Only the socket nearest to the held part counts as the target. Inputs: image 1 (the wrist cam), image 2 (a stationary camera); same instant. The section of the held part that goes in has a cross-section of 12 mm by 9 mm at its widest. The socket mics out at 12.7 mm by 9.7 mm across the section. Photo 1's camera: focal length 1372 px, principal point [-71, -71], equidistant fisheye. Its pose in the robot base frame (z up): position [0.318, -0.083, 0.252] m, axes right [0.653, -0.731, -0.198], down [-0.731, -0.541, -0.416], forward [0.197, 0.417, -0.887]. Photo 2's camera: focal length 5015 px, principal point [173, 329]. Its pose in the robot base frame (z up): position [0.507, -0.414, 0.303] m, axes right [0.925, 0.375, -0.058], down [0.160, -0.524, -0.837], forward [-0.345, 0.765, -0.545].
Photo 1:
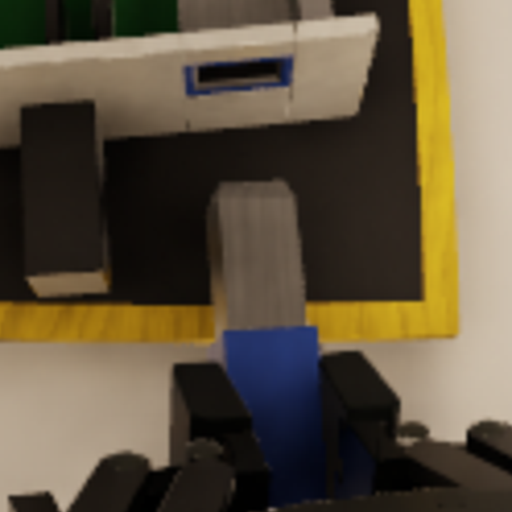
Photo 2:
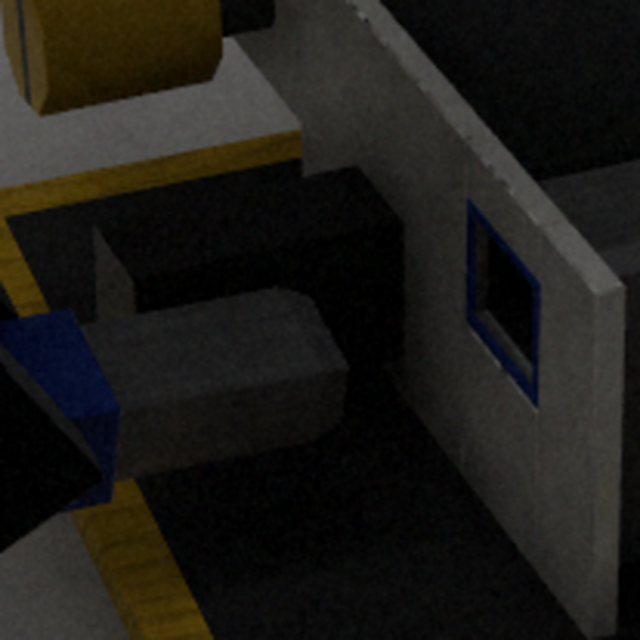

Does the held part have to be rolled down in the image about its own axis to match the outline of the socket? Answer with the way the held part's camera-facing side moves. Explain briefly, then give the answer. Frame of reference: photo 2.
Across its leading end, its midline runs from [304, 318] to [348, 397]
Matched to the socket, that would run from [303, 328] to [348, 387]
So it's rolled about 12° down in the image
Final answer: No

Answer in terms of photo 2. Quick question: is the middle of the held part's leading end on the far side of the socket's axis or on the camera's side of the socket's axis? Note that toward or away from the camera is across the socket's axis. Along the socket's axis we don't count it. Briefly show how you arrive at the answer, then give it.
Photo 2: leading end at [325, 357], socket at [500, 302]
Photo 1: leading end at [247, 188], socket at [238, 76]
Let g be the gap along the axis, d the offset away from photo 2's camera, and s the offset downward in photo 2
s ≈ 1.4 mm
In photo 2 it looks 16.8 mm out along the axis: 0.94 g + 0.35 d = 16.8
In photo 1 it looks -0.2 mm across the axis (right is positive): -0.85 d + 0.53 s = -0.2
Solving: g = 17.5 mm, d = 1.1 mm
Final answer: Far side

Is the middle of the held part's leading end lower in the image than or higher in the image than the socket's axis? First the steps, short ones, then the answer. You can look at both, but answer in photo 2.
Leading end at [325, 357], socket at [500, 302]
Gap along the axis ≈ 17.5 mm
Pushed straight in, it lands at [500, 318]
Its miss has a component of 15.3 px down in the image
Scale that way ≈ 10.78 px/mm
Offset = 15.3 / 10.78 = 1.4 mm
Final answer: Lower

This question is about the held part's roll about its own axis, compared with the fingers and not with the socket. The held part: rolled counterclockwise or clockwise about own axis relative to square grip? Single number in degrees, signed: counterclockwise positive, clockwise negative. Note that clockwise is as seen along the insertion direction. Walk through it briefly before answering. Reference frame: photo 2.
Across its leading end, its midline runs from [304, 318] to [348, 397]
Square in the fingers, that would run from [303, 319] to [348, 396]
So it's rolled about 2° clockwise
Final answer: -2
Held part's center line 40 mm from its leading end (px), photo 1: [270, 450]
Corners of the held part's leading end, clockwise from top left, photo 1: [217, 181], [289, 178], [276, 195], [207, 198]
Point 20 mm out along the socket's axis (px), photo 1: [250, 201]
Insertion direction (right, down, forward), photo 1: [-0.01, -0.89, 0.46]
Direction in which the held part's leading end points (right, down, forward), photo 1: [-0.01, -0.87, 0.49]
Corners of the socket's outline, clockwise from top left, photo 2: [472, 219], [531, 289], [529, 386], [471, 314]
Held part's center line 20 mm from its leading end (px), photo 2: [122, 398]
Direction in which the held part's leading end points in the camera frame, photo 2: [0.93, -0.18, 0.31]
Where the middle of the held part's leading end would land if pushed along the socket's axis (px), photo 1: [237, 81]
